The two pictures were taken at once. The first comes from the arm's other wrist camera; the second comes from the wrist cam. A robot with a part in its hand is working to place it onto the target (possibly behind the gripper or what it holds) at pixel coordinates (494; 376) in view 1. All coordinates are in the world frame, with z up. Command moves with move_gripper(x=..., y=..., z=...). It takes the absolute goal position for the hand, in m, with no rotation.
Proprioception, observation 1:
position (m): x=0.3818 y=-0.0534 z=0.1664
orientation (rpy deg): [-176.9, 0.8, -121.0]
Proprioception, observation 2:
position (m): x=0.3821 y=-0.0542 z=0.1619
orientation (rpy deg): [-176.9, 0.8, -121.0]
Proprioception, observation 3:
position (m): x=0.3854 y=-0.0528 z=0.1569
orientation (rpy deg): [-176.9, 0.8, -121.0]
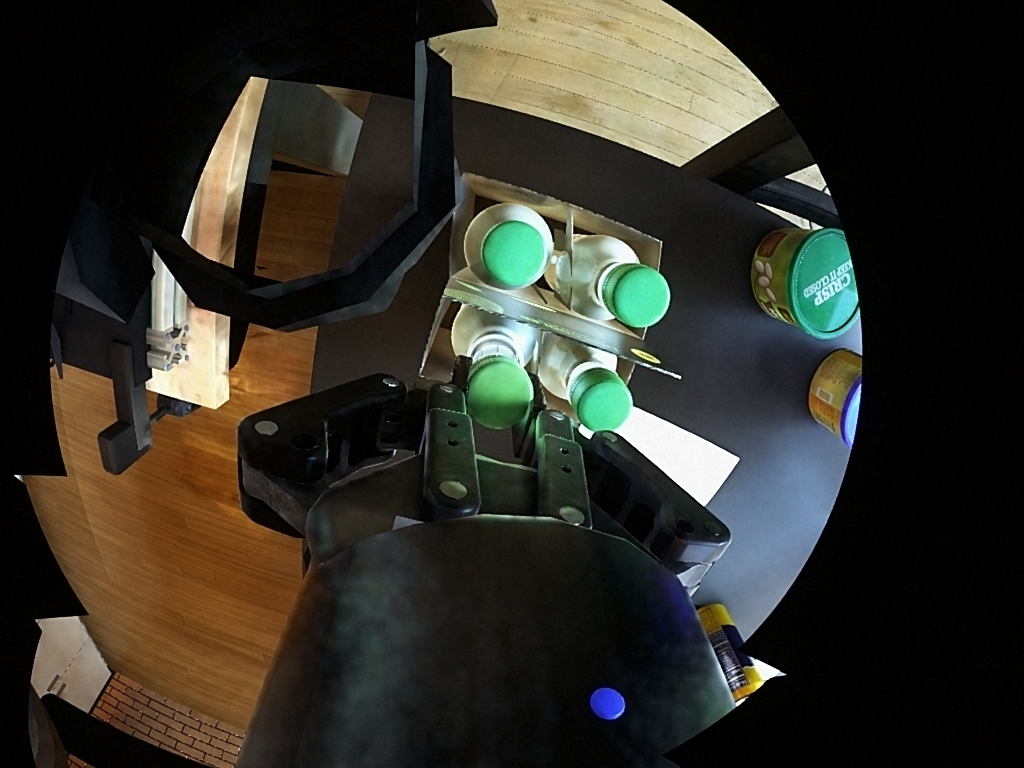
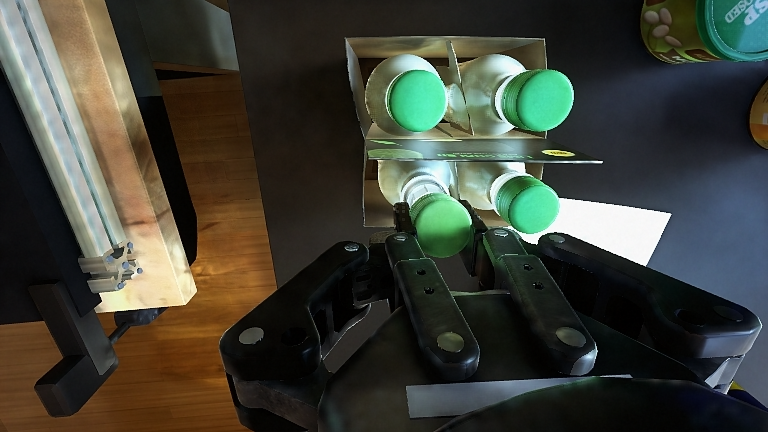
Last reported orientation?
[-176.9, 0.8, -121.0]

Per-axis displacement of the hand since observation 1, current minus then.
x=0.0036 y=0.0006 z=-0.0095

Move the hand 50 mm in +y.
move_gripper(x=0.3854, y=-0.0028, z=0.1569)
